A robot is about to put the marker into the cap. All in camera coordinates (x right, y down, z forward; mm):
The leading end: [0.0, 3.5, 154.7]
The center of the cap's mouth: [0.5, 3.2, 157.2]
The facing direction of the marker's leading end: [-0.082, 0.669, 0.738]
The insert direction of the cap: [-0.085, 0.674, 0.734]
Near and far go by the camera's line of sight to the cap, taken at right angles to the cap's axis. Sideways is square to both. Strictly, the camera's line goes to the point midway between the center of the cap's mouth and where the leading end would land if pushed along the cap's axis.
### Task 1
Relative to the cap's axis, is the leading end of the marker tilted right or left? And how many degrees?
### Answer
0 deg

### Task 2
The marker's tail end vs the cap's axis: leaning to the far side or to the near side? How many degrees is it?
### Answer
0 deg

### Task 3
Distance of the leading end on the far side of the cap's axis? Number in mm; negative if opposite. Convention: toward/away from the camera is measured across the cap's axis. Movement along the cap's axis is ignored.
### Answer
-2

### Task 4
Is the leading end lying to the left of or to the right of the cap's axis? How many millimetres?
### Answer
0 mm
